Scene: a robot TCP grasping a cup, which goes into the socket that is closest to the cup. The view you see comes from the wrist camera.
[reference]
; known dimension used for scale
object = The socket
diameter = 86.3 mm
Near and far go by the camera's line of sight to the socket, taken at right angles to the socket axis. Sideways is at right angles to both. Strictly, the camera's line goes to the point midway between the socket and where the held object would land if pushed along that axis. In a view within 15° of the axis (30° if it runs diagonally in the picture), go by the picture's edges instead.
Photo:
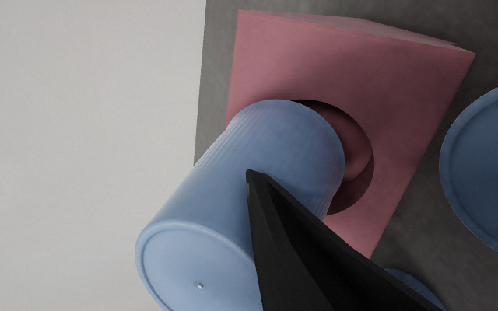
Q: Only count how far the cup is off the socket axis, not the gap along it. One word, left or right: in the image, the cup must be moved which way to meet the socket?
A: right
